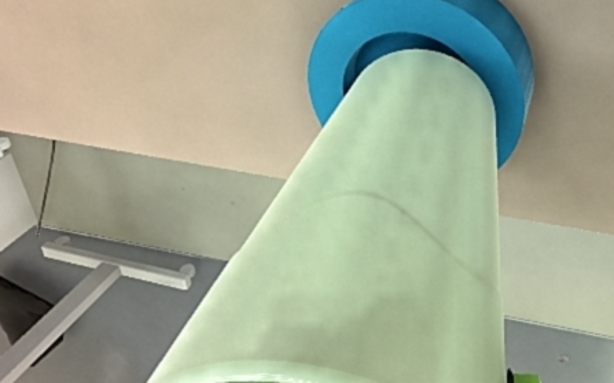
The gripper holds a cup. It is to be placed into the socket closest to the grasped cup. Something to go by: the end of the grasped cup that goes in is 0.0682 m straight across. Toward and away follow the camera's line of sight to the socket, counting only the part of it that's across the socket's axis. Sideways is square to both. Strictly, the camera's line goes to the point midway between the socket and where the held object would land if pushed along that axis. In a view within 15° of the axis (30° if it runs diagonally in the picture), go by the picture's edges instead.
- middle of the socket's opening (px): (411, 100)
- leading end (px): (422, 112)
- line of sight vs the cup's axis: 34 degrees
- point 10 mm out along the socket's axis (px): (405, 111)
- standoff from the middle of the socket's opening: 6.3 mm
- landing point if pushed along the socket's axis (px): (426, 105)
